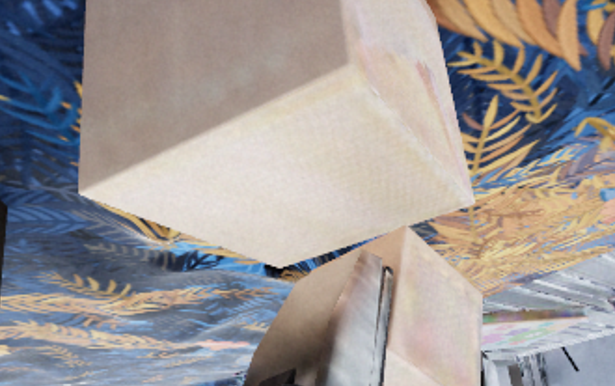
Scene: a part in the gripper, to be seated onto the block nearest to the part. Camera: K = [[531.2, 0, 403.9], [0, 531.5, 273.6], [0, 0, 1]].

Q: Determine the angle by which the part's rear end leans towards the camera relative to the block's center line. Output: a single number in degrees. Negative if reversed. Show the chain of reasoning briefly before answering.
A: If it were straight, the part would be seen about 73° from end-on
It's seen about 54° from end-on
Its rear end leans 73 - 54 = 19° towards the camera, so its leading end points away from the camera
=> +19
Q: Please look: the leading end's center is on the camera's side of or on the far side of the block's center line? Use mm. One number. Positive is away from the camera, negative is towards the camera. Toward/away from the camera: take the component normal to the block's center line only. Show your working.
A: Leading end at (397,281), block at (303,200)
Gap along the axis ≈ 15.5 mm
Pushed straight on, it lands at (387,223)
Its miss has a component of 32.4 px away from the camera
Scale that way ≈ 1.86 px/mm
Offset = 32.4 / 1.86 = 17.4 mm
=> +17.4
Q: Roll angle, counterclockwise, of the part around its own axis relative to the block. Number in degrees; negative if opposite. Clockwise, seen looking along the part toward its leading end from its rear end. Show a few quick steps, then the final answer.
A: Across its leading end, its midline runs from (354,247) to (434,311)
Matched to the block, that would run from (367,243) to (422,315)
So it's rolled about 14° counterclockwise
=> +14
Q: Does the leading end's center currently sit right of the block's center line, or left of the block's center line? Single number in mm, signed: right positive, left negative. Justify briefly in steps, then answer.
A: Leading end at (397,281), block at (303,200)
Gap along the axis ≈ 15.5 mm
Pushed straight on, it lands at (387,223)
Its miss has a component of 80.1 px right
Scale that way ≈ 4.33 px/mm
Offset = 80.1 / 4.33 = 18.5 mm
=> +18.5
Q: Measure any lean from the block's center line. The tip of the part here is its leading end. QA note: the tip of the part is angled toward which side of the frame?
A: Right
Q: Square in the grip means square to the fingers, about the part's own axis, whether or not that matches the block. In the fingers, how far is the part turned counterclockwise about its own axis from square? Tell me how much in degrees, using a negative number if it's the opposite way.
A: +2
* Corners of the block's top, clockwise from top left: (74,195), (352,64), (476,204), (279,269)
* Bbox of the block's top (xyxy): [74, 64, 476, 269]
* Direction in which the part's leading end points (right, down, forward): [0.11, -0.79, 0.61]
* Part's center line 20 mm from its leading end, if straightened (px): (410,364)
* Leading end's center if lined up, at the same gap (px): (310,268)
